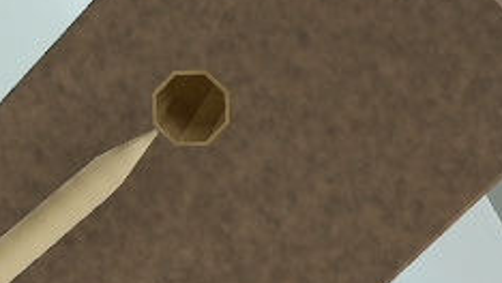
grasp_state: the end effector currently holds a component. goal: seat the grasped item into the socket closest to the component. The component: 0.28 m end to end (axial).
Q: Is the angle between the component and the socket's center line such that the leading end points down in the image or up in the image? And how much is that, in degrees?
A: up, 11°
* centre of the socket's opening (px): x=190, y=108
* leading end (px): x=155, y=131
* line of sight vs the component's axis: 36°
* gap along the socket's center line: 15.0 mm
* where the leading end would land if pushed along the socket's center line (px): x=176, y=100
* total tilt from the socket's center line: 21°
